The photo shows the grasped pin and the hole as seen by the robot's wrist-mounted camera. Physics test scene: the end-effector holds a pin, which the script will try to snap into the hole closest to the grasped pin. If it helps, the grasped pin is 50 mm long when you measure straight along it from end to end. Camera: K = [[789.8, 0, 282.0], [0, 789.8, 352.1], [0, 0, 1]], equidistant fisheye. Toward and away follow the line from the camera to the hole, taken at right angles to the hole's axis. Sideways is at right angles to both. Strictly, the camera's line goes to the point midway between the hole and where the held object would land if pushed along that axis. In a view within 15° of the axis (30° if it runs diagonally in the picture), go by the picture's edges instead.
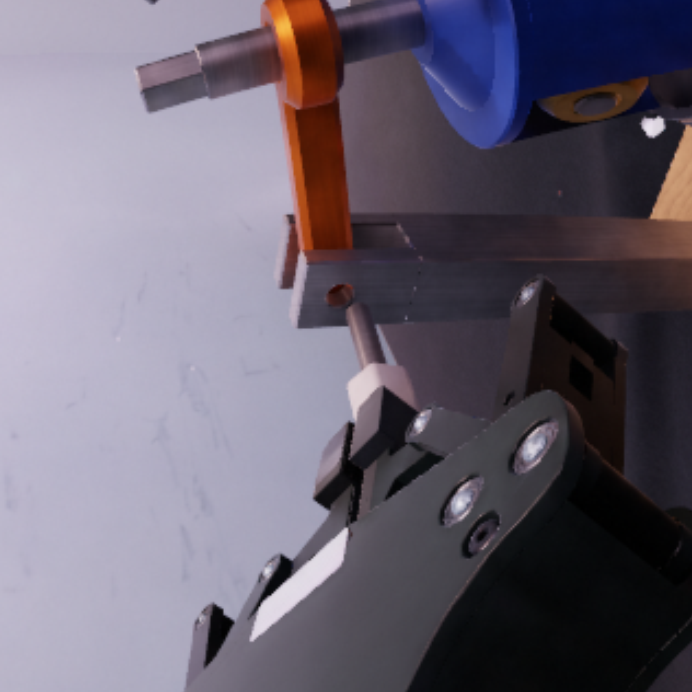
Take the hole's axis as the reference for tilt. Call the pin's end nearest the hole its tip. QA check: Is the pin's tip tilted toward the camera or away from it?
The tip is tilted 8.2° away from the camera.

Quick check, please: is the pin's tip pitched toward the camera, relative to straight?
No

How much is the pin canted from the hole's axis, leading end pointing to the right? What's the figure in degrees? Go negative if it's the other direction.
5.8

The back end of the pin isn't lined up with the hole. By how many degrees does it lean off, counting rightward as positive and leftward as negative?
-5.8°

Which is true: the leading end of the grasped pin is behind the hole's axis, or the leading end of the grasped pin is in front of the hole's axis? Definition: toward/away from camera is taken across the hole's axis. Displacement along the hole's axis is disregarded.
Behind

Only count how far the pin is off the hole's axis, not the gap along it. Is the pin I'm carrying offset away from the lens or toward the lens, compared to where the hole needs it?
It's offset away from the lens.
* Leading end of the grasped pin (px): (357, 311)
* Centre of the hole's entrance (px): (339, 295)
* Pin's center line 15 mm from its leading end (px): (368, 348)
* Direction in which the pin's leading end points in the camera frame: [-0.09, -0.60, 0.79]
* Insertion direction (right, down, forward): [-0.23, -0.66, 0.72]

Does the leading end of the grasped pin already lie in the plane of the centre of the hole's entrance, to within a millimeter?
No
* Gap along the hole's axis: 4.2 mm
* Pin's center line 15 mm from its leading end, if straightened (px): (377, 352)
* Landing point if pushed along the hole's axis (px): (352, 300)
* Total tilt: 10.0°
